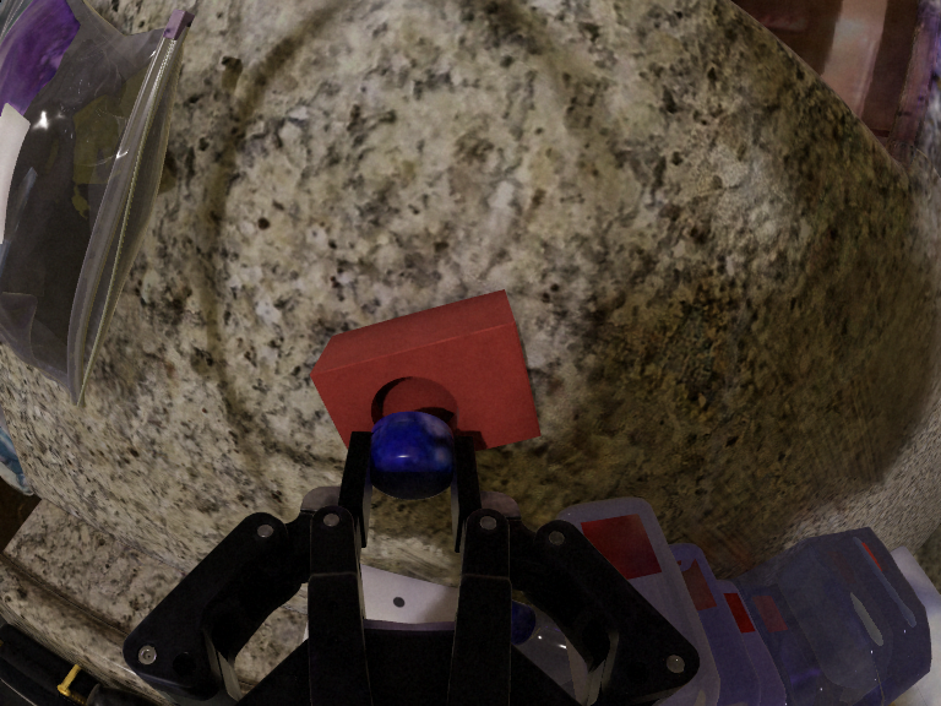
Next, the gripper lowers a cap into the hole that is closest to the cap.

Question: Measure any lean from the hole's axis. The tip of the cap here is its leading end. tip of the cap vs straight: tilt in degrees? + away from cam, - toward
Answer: -13°
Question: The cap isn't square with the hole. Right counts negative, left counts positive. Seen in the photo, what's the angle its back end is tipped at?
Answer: -4°
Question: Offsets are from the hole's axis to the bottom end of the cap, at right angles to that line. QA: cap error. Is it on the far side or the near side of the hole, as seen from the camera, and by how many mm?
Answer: Far side, 3.6 mm
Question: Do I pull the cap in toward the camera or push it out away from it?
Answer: Pull it in toward the camera, 3.6 mm.
